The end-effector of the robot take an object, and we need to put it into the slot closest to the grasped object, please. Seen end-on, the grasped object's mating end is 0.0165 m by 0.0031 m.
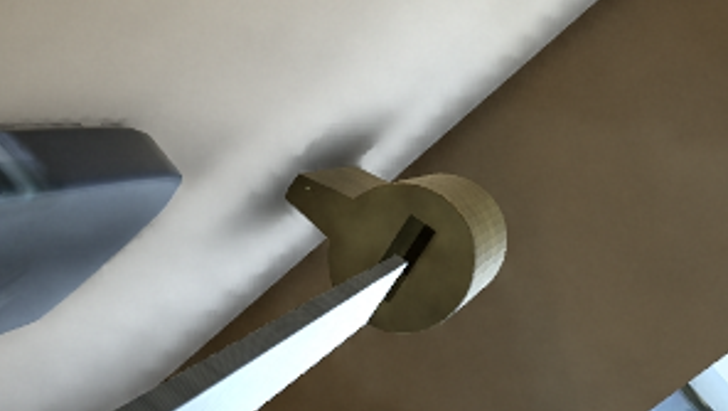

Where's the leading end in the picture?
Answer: x=380, y=289
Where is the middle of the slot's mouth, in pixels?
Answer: x=399, y=258
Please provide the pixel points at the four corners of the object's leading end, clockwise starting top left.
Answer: x=396, y=253, x=408, y=262, x=364, y=324, x=353, y=316
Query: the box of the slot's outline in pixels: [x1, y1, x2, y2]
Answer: [363, 213, 436, 303]
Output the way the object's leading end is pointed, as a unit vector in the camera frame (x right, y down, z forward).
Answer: [0.33, -0.12, 0.94]
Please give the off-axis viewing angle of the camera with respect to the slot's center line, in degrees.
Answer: 13.0°
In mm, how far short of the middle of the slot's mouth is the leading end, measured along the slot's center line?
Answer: Can't tell exactly from nearly end-on: about 49 to 80 mm. A side view would settle it.
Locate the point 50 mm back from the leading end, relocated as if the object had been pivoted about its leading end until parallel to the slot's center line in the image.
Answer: x=311, y=328
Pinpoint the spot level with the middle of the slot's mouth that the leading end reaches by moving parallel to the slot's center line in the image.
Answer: x=430, y=260
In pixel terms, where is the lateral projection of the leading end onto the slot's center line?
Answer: x=343, y=286
